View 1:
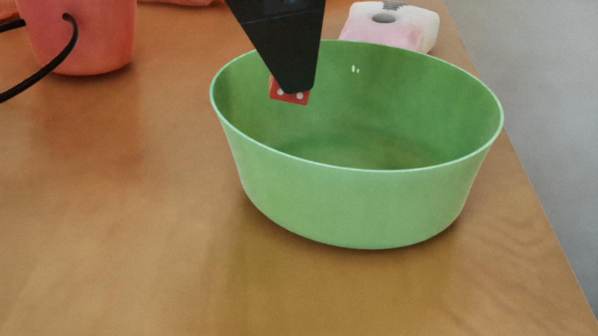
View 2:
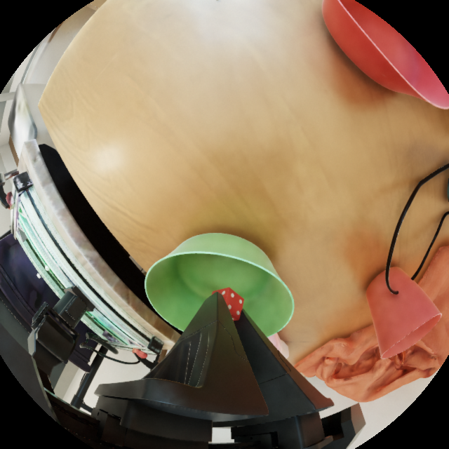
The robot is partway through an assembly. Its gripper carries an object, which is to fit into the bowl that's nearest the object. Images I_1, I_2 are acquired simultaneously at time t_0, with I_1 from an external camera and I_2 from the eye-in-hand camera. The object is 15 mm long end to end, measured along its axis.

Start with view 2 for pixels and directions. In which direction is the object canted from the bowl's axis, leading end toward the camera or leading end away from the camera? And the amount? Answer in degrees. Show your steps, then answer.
If it were straight, the object would be seen about 52° from end-on
It's seen about 62° from end-on
Its rear end leans 62 - 52 = 10° away from the camera, so its leading end points toward the camera
=> 10° toward
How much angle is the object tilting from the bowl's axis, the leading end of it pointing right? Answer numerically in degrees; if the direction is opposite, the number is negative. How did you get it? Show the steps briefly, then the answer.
Leading end at [228, 294]
10 mm back along its center line: [224, 308]
If it were straight, that would be at [226, 307]
The difference has a component of 1.5 px left
At about 1.73 px/mm, that's 1.5 / 1.73 = 0.9 mm
Its rear end leans asin(0.9 / 10) = 5° that way, so its leading end points right
=> +5
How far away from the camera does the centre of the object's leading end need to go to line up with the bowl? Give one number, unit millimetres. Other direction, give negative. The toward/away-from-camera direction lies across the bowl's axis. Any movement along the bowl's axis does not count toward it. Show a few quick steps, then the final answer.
View 2: leading end at [228, 294], bowl at [215, 311]
View 1: leading end at [286, 95], bowl at [355, 94]
Let g be the gap along the axis, d the offset away from view 2's camera, and s the offset to the right in view 2
s ≈ 6.3 mm
In view 2 it looks -12.0 mm out along the axis: 0.84 g + 0.53 d - 0.01 s = -12.0
In view 1 it looks -25.8 mm across the axis (right is positive): 0.6 d - 0.8 s = -25.8
Solving: g = 7.6 mm, d = -34.6 mm
=> +34.6
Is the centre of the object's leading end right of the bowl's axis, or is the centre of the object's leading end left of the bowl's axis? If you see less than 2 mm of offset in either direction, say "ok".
right
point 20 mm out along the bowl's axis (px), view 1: [360, 48]
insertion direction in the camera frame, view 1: [-0.06, 0.85, 0.53]
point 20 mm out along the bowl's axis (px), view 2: [210, 333]
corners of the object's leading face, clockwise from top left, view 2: [212, 290], [229, 286], [244, 298], [227, 302]
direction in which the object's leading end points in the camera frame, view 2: [0.26, -0.60, 0.76]
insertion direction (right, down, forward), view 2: [0.15, -0.47, 0.87]
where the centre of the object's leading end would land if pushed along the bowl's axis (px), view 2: [230, 285]
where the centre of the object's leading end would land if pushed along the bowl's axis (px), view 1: [285, 113]
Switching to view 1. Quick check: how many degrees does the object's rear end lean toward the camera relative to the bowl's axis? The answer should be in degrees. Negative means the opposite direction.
-5
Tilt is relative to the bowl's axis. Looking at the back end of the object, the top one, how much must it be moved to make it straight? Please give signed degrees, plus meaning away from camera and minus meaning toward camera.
-5°
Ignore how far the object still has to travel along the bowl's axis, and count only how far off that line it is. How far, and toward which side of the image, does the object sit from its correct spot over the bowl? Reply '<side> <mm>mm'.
left 27.0mm
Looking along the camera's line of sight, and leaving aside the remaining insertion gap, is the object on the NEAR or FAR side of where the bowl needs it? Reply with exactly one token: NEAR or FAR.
NEAR
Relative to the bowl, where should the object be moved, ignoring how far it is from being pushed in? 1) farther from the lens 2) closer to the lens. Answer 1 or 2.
1
